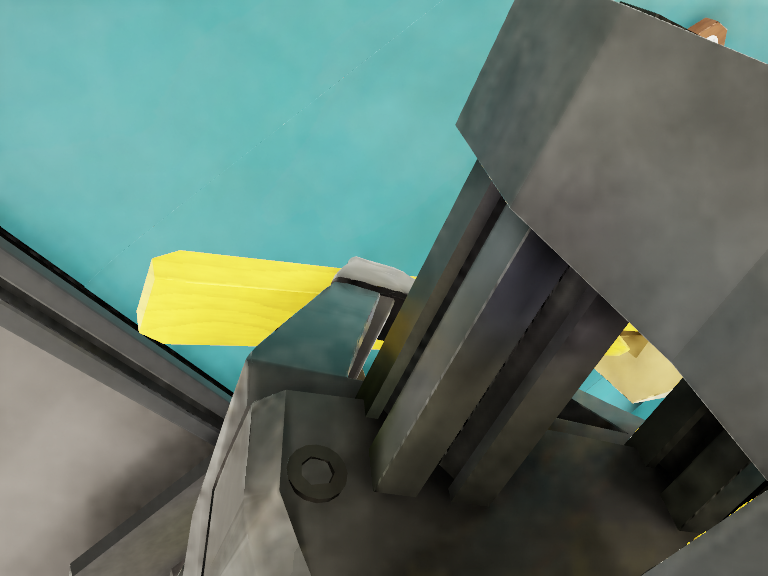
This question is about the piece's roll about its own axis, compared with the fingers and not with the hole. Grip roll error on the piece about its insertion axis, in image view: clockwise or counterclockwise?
clockwise

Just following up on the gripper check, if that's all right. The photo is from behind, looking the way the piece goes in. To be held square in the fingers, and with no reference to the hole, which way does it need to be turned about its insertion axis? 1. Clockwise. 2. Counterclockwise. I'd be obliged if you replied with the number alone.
2

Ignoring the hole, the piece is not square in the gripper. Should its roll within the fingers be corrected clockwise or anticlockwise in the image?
Anticlockwise

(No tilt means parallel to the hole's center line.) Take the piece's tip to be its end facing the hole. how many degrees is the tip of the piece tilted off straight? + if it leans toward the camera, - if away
+4.4°

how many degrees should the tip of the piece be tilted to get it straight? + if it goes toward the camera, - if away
-4.4°

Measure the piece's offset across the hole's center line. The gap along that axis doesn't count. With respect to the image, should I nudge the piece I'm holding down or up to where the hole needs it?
up

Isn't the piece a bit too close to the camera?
Yes

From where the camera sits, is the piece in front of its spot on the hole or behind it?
in front

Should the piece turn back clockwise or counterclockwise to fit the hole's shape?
counterclockwise

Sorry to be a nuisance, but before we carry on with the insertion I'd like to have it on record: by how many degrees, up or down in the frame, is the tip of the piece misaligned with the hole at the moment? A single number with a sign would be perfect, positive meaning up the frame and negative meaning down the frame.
-3.6°

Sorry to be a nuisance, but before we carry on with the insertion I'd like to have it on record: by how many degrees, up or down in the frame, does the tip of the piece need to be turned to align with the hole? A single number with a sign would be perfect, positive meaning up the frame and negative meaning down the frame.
+3.6°

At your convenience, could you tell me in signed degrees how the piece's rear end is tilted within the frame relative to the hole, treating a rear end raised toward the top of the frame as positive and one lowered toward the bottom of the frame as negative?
+3.6°
